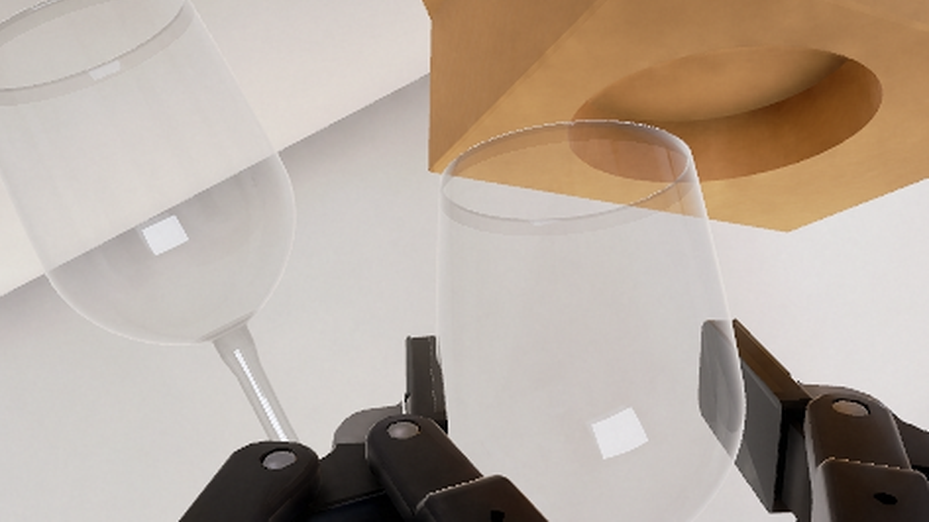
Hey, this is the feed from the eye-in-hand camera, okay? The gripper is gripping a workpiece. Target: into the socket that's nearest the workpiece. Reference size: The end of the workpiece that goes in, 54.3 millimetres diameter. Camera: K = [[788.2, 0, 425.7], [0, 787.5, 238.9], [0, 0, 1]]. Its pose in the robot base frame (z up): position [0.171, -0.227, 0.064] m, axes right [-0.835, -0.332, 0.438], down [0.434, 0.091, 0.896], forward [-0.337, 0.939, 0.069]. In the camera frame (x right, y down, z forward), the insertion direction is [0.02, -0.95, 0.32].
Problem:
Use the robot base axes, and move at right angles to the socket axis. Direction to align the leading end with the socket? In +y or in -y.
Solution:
-y
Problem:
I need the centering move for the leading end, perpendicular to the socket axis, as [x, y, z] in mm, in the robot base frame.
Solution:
[-18.2, -25.5, 5.4]
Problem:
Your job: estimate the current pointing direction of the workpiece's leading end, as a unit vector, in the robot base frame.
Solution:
[-0.49, 0.23, -0.84]
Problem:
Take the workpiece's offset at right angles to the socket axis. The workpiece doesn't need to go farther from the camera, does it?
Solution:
No, it doesn't.
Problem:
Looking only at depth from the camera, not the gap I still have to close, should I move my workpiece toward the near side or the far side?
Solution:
Toward the near side.
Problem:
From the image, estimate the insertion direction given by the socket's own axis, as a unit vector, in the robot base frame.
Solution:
[-0.53, 0.21, -0.82]
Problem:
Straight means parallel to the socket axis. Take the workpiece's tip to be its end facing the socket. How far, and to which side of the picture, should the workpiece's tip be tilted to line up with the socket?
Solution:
3° to the right
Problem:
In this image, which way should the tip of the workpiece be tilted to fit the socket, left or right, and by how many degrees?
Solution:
Right, 3 degrees
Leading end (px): (562, 176)
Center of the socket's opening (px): (715, 126)
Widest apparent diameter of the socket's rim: 318 px
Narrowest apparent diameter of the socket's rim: 129 px
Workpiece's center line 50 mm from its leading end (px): (587, 418)
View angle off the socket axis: 65°
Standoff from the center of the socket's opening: 0.0030 m
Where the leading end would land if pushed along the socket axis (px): (562, 163)
